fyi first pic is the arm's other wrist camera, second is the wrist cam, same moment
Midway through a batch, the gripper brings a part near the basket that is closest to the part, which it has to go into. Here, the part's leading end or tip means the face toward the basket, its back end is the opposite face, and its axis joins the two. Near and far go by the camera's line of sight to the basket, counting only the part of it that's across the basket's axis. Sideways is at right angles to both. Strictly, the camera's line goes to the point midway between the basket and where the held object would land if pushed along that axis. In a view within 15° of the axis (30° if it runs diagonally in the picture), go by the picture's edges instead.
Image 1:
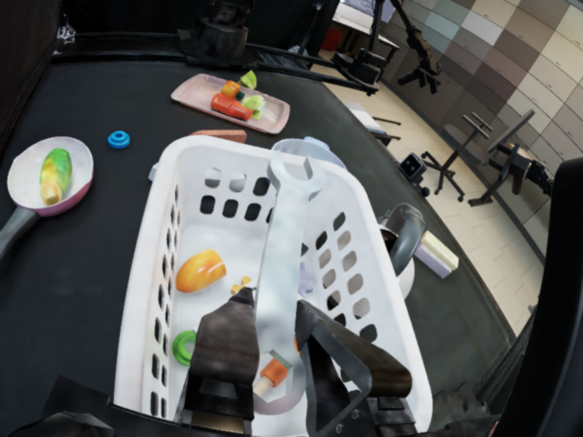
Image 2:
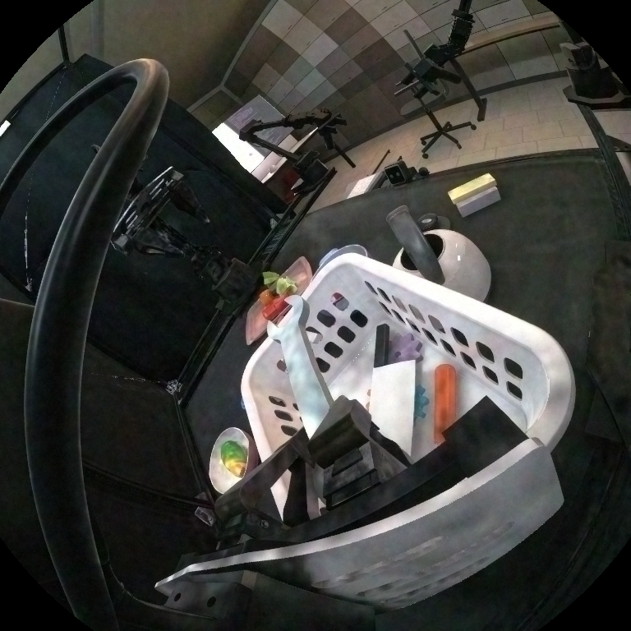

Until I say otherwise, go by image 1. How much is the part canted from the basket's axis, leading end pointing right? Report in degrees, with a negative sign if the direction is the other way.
-2
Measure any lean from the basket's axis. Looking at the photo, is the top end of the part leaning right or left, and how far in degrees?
Right, 2°
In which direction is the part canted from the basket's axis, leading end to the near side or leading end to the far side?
far side
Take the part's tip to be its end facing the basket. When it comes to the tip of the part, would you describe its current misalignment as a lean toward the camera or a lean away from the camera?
Away
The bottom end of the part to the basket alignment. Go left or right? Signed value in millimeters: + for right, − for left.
4
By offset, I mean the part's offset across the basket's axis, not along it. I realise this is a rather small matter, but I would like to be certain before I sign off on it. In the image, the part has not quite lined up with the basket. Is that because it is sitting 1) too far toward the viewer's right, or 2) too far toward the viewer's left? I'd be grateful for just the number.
2
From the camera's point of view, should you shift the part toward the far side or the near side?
The far side
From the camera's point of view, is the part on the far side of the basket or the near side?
The near side
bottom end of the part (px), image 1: (286, 256)
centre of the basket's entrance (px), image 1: (284, 272)
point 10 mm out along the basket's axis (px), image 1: (289, 264)
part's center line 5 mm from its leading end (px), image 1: (289, 252)
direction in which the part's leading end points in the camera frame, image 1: [-0.35, 0.58, 0.73]
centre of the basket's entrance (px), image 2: (341, 380)
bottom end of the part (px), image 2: (314, 378)
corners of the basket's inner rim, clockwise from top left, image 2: (339, 259), (565, 372), (334, 591), (246, 375)
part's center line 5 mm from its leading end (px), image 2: (309, 376)
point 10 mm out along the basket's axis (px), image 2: (332, 376)
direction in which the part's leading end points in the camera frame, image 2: [0.65, 0.49, 0.58]
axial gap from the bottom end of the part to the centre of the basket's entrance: 24 mm
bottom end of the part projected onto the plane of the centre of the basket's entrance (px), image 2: (336, 390)
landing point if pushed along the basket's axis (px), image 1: (274, 275)
